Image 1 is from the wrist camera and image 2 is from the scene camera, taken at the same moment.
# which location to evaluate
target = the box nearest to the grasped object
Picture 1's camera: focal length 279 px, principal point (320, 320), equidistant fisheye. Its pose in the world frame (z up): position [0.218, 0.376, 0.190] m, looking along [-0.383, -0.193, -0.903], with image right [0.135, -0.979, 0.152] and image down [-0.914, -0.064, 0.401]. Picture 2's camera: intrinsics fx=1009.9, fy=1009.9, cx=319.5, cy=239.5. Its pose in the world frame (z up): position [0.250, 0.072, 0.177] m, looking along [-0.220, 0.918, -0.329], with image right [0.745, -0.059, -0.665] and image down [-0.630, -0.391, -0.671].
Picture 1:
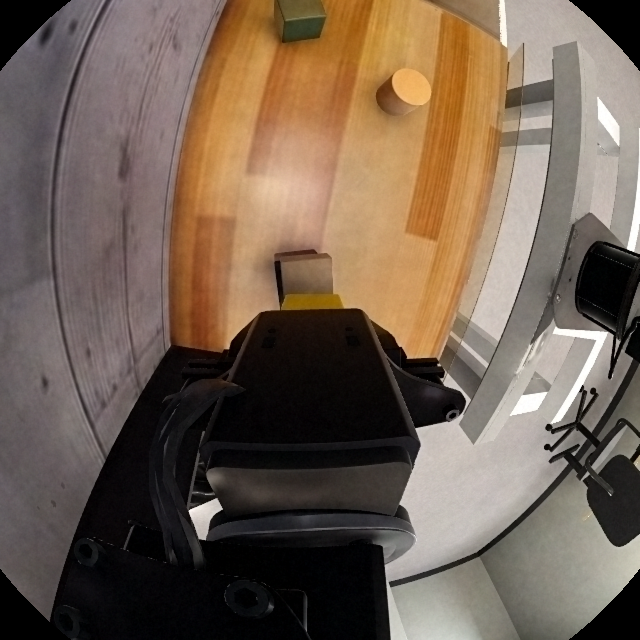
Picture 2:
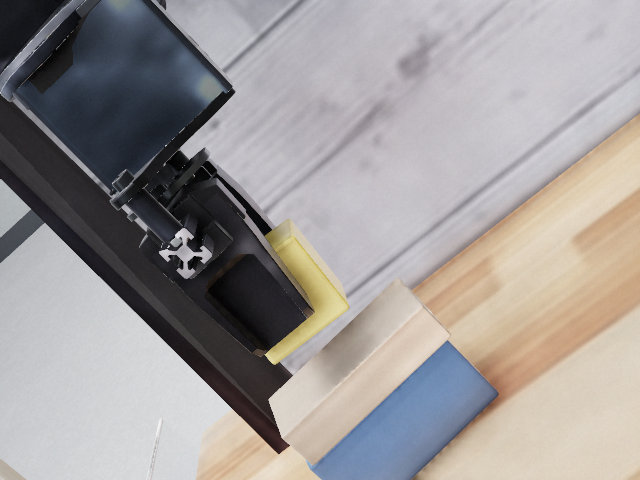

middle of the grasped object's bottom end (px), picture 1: (312, 320)
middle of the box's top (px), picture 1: (309, 310)
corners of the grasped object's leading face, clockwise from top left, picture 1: (285, 293), (339, 293), (338, 346), (287, 346)
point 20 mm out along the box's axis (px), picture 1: (314, 324)
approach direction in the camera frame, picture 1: [-0.15, -0.40, 0.90]
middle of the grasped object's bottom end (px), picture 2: (309, 324)
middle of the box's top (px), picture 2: (341, 354)
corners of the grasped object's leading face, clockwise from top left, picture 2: (271, 338), (342, 284), (351, 308), (273, 367)
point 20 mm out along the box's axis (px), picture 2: (298, 313)
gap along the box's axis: 14.8 mm
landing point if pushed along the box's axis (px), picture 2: (340, 354)
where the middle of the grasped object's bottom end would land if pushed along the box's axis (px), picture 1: (309, 310)

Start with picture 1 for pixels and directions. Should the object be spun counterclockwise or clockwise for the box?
Counterclockwise

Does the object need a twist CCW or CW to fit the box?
It needs a 3.5° twist CCW.

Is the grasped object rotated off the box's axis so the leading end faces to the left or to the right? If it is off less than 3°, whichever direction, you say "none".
right

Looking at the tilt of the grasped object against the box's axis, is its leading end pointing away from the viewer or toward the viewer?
away

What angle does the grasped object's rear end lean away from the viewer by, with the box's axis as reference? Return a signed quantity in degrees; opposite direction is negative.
-7.4

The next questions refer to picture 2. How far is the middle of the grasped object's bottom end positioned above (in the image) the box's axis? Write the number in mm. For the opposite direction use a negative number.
-0.1
